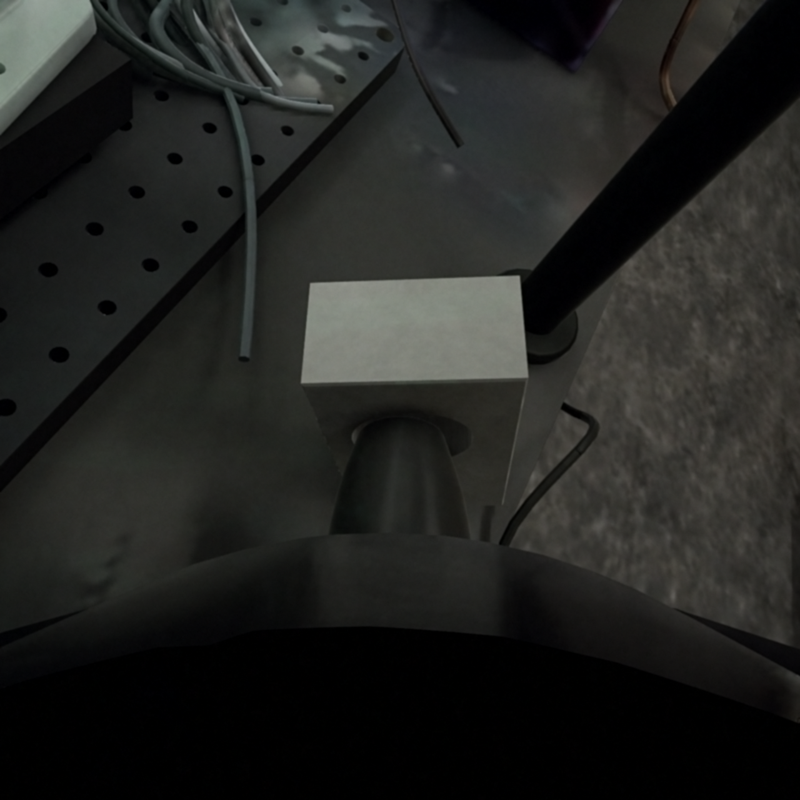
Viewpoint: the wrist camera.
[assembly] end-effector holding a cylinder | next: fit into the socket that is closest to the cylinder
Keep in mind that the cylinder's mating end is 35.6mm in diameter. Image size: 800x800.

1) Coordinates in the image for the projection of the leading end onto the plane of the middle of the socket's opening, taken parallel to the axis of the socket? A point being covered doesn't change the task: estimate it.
x=400, y=426
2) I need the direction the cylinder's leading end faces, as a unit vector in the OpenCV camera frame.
[0.01, -0.85, 0.52]
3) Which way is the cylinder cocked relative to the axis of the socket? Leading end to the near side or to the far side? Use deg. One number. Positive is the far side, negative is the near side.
4
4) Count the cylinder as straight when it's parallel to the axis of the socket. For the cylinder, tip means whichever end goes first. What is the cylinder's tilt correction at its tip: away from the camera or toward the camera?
The tip needs 4° toward the camera.
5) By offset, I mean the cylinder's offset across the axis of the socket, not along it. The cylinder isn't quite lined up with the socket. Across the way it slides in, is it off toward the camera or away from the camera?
toward
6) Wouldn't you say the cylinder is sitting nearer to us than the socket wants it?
Yes
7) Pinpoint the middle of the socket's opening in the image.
x=412, y=439
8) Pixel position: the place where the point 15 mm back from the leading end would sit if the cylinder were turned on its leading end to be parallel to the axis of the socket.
x=400, y=483
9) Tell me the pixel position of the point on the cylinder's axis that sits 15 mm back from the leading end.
x=400, y=481
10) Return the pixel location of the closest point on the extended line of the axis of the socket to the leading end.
x=412, y=447
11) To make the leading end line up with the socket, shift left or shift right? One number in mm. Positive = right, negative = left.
3.5
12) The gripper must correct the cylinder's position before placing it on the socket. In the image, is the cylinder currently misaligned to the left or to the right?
To the left
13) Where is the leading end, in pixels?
x=400, y=434
